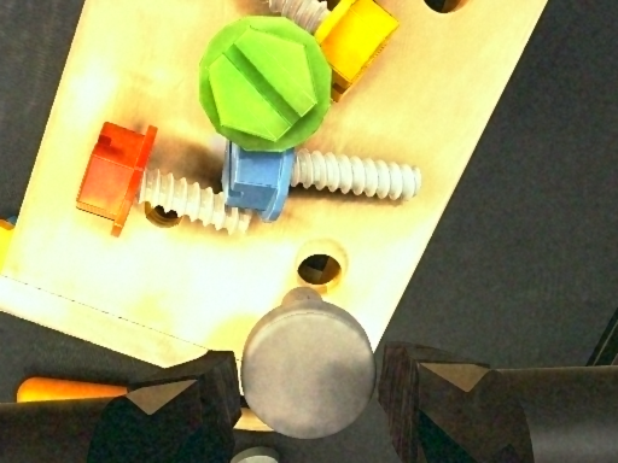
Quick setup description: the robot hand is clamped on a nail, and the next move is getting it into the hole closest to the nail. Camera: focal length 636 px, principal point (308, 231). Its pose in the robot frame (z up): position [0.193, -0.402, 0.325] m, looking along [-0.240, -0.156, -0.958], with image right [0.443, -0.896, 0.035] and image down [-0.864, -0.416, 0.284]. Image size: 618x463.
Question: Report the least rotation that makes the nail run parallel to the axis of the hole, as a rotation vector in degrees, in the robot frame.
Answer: [2, -5, 0]
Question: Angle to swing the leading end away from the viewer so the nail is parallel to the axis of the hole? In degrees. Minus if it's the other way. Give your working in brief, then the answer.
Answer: If it were straight, the nail would be seen about 23° from end-on
It's seen about 18° from end-on
Its rear end leans 23 - 18 = 5° toward the viewer, so its leading end points away from the viewer
Answer: -5
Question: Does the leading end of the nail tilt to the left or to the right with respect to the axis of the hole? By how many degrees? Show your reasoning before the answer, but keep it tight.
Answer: Leading end at (302, 307)
50 mm back along its center line: (308, 369)
If it were straight, that would be at (307, 388)
The difference has a component of 2.6 px to the right
At about 4.11 px/mm, that's 2.6 / 4.11 = 0.6 mm
Its rear end leans asin(0.6 / 50) = 1° that way, so its leading end points to the left
Answer: 1 degree left
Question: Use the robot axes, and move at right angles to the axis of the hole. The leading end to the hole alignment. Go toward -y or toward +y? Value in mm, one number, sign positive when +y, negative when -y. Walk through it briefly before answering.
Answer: Move to the right ≈ 6.6 mm, along [0.53, -0.85, 0.00]
Move away from the viewer ≈ -6.3 mm, along [-0.85, -0.53, 0.00]
y: 6.6 × -0.85 + -6.3 × -0.53 = -2.3 mm
Answer: -2.3
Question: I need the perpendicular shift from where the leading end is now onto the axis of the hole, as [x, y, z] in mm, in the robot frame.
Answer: [8.8, -2.3, 0.0]
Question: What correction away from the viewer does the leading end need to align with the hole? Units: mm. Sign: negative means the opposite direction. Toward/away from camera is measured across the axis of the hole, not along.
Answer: -6.3
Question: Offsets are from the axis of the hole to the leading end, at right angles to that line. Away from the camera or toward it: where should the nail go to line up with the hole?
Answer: Toward it
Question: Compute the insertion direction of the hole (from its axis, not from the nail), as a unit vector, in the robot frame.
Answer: [0.00, 0.00, -1.00]
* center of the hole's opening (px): (319, 275)
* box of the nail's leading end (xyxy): [280, 286, 324, 328]
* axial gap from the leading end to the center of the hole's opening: 9.9 mm
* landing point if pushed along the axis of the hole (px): (301, 295)
